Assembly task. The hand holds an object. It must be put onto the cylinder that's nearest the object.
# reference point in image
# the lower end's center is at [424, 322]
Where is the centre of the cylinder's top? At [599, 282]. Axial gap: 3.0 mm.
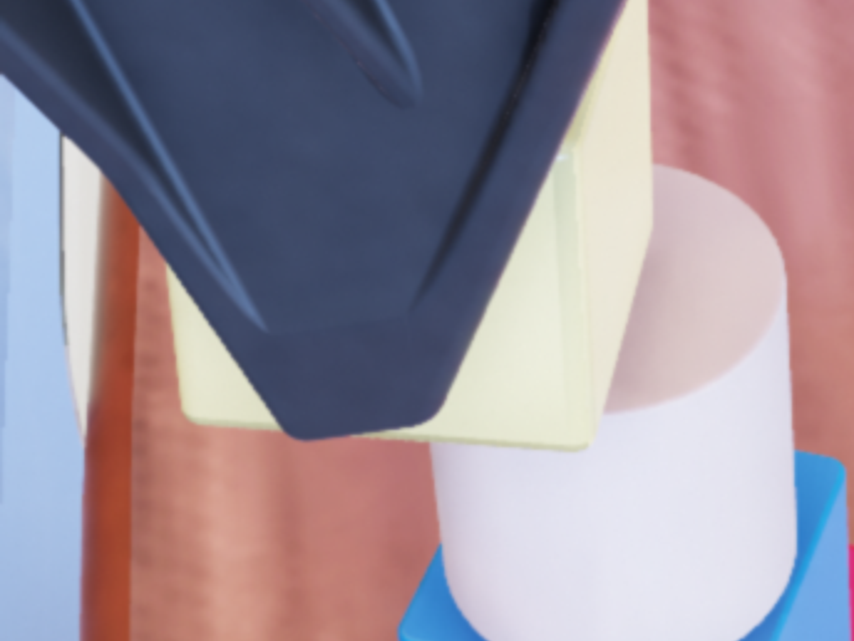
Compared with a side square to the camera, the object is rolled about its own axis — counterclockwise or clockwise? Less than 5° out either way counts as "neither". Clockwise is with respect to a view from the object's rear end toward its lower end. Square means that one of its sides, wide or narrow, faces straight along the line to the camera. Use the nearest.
clockwise
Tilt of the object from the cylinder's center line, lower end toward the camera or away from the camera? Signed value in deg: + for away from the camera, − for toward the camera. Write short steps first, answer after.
Lower end at [424, 322]
10 mm back along its center line: [417, 216]
If it were straight, that would be at [413, 225]
The difference has a component of 9.0 px away from the camera
At about 9.22 px/mm, that's 9.0 / 9.22 = 1.0 mm
Its rear end leans asin(1.0 / 10) = 6° that way, so its lower end points toward the camera
=> -6
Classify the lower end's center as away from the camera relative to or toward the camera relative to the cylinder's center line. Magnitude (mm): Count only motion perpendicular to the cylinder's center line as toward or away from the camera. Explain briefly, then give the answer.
Lower end at [424, 322], cylinder at [599, 282]
Gap along the axis ≈ 3.0 mm
Pushed straight on, it lands at [427, 350]
Its miss has a component of 50.2 px toward the camera
Scale that way ≈ 9.16 px/mm
Offset = 50.2 / 9.16 = 5.5 mm
=> 5.5 mm toward
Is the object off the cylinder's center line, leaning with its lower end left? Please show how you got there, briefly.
Lower end at [424, 322]
10 mm back along its center line: [417, 216]
If it were straight, that would be at [413, 225]
The difference has a component of 4.1 px right
At about 13.65 px/mm, that's 4.1 / 13.65 = 0.3 mm
Its rear end leans asin(0.3 / 10) = 2° that way, so its lower end points left
=> yes
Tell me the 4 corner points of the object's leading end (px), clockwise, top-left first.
[265, 193], [656, 221], [594, 461], [177, 430]
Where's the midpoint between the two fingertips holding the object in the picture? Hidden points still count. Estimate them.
[444, 284]
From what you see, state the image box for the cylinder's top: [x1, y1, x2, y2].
[412, 156, 787, 415]
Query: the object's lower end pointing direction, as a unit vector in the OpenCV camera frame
[-0.01, 0.82, 0.57]
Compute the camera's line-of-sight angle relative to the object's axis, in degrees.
52
